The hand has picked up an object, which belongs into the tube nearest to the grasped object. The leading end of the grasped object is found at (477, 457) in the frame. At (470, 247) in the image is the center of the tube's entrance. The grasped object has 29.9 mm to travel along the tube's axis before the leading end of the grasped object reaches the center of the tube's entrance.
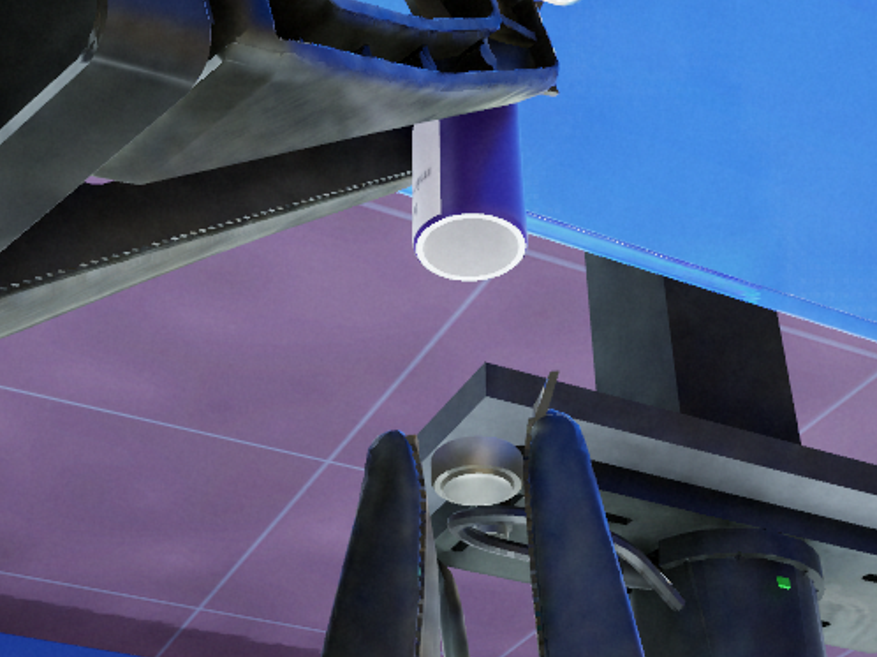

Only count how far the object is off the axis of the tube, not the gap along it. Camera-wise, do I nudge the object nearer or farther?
farther
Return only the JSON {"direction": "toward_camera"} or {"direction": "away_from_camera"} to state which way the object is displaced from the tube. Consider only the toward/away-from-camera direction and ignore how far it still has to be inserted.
{"direction": "toward_camera"}
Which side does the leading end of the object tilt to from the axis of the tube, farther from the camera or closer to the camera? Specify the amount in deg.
Closer, 1°
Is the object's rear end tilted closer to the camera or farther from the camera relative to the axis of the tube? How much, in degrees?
Farther, 1°
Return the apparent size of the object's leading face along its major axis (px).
92 px
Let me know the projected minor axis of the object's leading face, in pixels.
44 px
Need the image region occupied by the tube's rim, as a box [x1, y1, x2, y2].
[423, 217, 518, 275]
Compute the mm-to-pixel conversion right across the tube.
8.9
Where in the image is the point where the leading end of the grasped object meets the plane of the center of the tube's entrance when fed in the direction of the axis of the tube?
(472, 210)
